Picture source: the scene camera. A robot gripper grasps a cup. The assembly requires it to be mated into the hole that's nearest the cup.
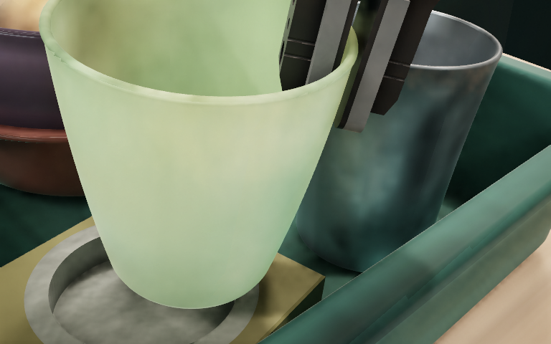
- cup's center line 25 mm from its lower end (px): (195, 192)
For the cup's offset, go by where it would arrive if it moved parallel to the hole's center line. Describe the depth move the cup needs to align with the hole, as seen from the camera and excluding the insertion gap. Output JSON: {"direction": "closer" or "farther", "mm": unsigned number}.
{"direction": "closer", "mm": 10.9}
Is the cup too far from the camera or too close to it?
Too far from the camera, by 10.9 mm.
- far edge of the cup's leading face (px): (190, 198)
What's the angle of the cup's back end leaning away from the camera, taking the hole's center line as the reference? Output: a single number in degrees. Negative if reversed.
-6.1
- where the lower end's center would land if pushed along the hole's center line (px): (191, 260)
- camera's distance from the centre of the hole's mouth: 20.5 cm
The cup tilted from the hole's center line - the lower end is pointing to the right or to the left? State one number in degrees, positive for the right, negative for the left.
-0.6
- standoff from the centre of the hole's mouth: 4.7 mm
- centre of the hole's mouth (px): (145, 282)
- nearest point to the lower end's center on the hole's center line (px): (145, 271)
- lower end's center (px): (191, 249)
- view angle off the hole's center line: 48.2°
